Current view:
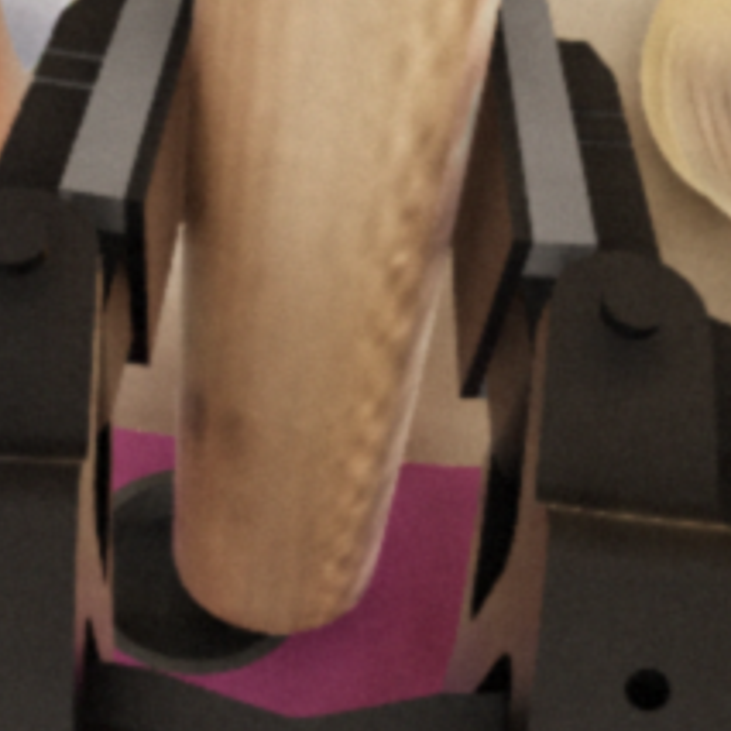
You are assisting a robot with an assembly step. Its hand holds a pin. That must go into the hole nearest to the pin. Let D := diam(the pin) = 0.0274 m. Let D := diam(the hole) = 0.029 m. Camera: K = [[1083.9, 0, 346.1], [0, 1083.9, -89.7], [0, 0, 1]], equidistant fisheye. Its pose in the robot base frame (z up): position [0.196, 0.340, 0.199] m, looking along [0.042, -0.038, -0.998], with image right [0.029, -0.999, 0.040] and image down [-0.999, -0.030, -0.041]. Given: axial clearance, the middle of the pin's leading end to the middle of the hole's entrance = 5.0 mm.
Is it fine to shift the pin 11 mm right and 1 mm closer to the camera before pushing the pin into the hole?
No. That move goes the wrong way. Swing the pin's tail end 10° closer to the camera, pivoting on its leading end. Shift the pin 11 mm left and 1 mm closer to the camera. Then push it straight in.
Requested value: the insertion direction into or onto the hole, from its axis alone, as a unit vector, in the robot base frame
[-0.83, 0.07, -0.55]
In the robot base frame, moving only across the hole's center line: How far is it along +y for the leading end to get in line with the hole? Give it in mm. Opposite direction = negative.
11
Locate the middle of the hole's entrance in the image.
[193, 567]
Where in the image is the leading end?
[274, 555]
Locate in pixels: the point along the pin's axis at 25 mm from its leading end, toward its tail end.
[288, 444]
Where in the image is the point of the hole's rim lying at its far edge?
[203, 481]
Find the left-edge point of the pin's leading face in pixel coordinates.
[173, 544]
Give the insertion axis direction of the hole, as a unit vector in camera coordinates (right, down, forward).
[-0.12, 0.85, 0.52]
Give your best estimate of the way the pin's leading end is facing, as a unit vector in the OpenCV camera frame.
[-0.11, 0.93, 0.36]
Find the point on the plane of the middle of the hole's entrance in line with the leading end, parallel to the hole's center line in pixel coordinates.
[271, 569]
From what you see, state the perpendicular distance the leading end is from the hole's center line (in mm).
11
